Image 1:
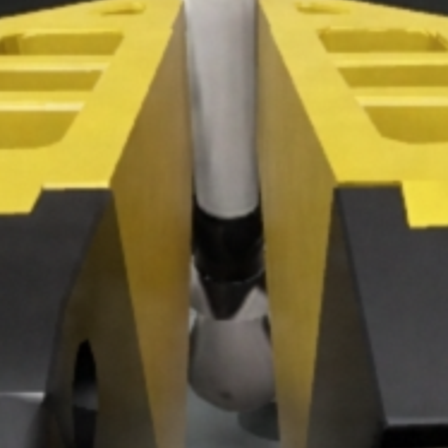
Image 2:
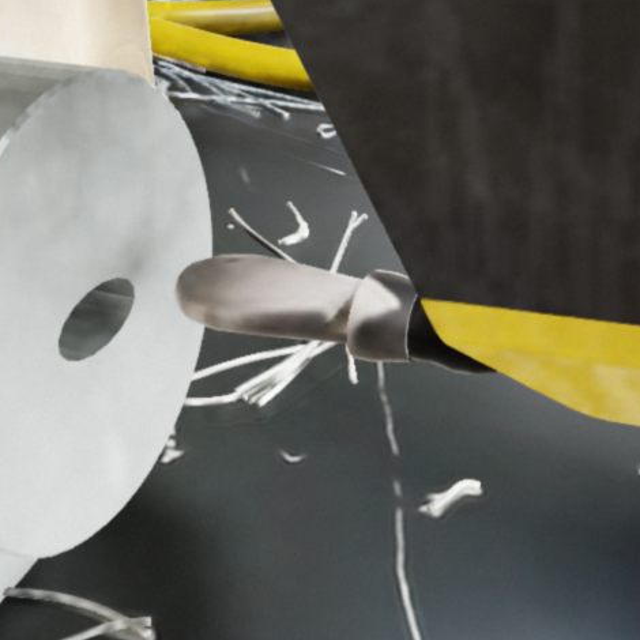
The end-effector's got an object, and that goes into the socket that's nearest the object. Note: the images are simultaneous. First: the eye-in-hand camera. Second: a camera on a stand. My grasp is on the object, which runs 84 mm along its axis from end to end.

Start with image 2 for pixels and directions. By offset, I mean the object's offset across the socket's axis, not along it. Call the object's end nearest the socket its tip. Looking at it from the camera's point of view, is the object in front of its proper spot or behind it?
behind
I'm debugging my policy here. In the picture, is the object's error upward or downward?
Upward
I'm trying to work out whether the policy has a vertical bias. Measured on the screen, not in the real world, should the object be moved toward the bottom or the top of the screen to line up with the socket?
Bottom
